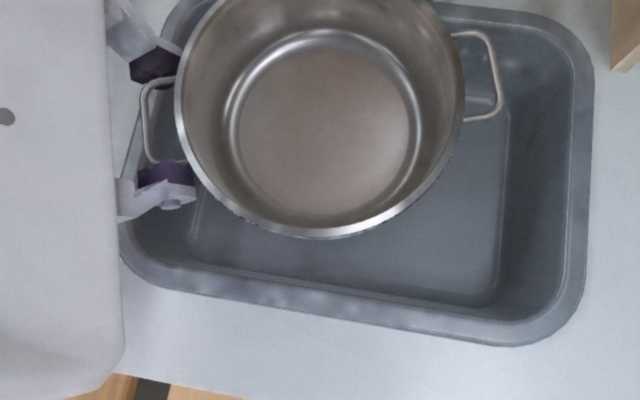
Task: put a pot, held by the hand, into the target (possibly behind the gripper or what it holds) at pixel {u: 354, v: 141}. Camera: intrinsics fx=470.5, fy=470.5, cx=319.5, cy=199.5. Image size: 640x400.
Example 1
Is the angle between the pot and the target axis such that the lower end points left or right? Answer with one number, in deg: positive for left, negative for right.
0
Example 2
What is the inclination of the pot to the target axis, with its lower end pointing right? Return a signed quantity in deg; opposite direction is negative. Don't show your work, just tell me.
0
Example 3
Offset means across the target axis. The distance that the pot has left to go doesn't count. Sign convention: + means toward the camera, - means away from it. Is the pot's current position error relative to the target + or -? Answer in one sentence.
The error is -.
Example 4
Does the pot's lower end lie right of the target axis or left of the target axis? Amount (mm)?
left, 16 mm
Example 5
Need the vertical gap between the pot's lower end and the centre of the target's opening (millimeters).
5 mm
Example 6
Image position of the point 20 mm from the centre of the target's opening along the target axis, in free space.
[355, 127]
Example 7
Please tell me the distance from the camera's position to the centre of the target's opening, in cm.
25.4 cm
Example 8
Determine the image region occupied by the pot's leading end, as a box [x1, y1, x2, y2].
[227, 39, 421, 227]
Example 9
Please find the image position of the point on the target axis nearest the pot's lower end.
[354, 138]
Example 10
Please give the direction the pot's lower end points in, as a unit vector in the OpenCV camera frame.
[0.05, 0.15, 0.99]
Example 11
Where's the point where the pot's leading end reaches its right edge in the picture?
[421, 125]
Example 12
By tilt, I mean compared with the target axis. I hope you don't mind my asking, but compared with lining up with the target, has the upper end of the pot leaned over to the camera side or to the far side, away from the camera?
Camera side
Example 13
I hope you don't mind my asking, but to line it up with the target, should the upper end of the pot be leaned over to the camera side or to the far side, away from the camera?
Far side
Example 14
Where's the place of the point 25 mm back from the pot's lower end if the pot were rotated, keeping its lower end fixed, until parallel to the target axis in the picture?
[320, 111]
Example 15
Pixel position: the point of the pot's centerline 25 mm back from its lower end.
[320, 115]
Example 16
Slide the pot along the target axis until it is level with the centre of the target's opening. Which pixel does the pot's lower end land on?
[323, 134]
